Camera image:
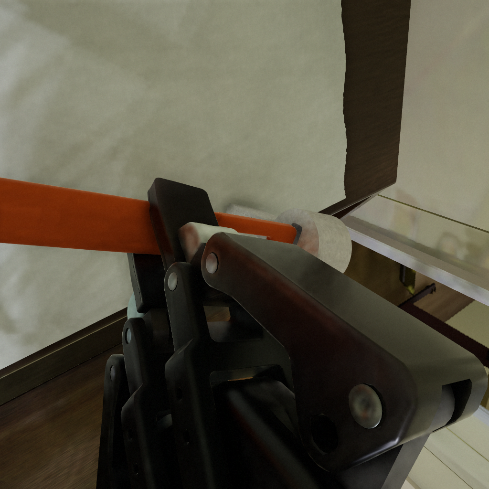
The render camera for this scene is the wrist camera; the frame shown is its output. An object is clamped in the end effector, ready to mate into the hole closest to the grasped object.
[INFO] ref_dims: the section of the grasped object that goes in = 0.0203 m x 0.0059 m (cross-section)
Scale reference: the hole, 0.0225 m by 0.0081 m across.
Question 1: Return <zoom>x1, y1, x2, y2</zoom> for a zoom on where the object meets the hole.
<zoom>230, 200, 330, 300</zoom>
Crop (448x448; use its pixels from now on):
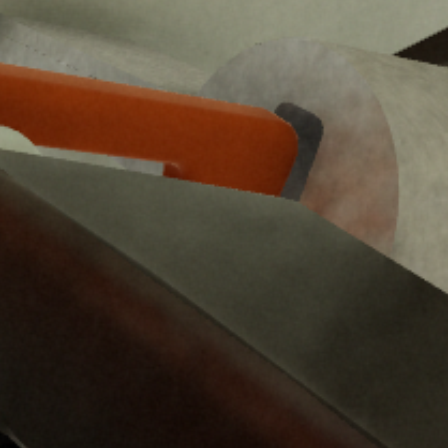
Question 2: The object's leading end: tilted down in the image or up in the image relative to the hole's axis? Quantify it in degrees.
1° up
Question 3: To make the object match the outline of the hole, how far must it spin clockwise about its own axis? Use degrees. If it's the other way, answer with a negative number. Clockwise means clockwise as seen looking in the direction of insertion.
-5
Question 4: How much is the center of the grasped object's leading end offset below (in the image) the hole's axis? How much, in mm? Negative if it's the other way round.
0
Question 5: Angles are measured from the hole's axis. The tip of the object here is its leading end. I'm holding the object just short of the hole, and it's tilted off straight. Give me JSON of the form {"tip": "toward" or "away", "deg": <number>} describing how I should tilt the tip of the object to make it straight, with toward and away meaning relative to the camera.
{"tip": "toward", "deg": 3}
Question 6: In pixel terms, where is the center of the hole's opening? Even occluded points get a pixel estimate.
[269, 204]
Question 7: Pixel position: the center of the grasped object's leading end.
[261, 200]
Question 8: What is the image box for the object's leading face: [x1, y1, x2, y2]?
[213, 114, 312, 285]
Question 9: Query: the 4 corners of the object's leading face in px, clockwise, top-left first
[276, 114], [312, 138], [246, 285], [213, 259]
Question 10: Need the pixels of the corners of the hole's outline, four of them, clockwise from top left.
[279, 96], [327, 121], [259, 311], [214, 281]
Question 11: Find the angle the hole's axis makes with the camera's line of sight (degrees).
45
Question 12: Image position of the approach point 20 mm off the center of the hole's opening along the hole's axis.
[132, 187]
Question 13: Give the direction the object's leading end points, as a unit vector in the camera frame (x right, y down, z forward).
[0.75, 0.07, 0.65]
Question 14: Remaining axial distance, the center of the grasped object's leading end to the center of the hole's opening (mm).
1 mm
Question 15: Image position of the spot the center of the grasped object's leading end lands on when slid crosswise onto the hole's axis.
[262, 203]
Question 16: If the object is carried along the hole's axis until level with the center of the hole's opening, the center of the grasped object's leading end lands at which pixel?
[269, 201]
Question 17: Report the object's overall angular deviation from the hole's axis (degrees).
3
